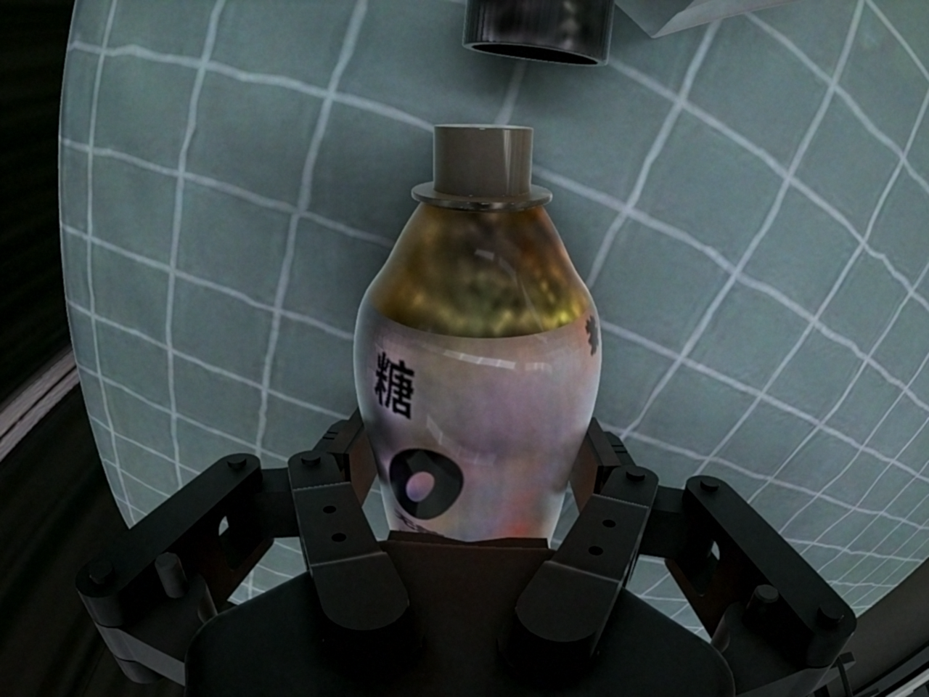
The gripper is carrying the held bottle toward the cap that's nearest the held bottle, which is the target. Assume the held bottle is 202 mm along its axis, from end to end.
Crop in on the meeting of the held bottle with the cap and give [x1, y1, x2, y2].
[260, 0, 730, 470]
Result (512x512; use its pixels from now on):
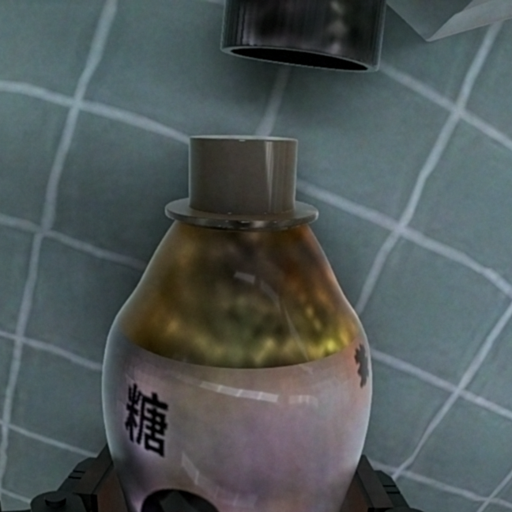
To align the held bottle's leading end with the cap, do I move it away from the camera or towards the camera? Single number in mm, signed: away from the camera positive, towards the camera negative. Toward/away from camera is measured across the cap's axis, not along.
+1.4
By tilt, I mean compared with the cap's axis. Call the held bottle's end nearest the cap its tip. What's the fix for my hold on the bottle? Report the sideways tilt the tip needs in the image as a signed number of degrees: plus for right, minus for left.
4°
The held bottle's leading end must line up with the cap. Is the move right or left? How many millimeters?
9.5 mm right
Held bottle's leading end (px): (243, 136)
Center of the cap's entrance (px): (299, 58)
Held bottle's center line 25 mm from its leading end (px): (241, 252)
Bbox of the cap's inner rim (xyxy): [230, 47, 368, 70]
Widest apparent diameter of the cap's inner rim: 139 px
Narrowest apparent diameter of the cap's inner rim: 14 px
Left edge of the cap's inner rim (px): (229, 51)
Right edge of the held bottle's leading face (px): (297, 138)
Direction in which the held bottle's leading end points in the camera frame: [0.01, -0.87, -0.50]
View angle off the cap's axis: 84°
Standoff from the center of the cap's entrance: 17.8 mm
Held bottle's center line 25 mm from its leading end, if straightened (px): (232, 251)
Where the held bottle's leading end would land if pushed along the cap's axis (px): (251, 52)
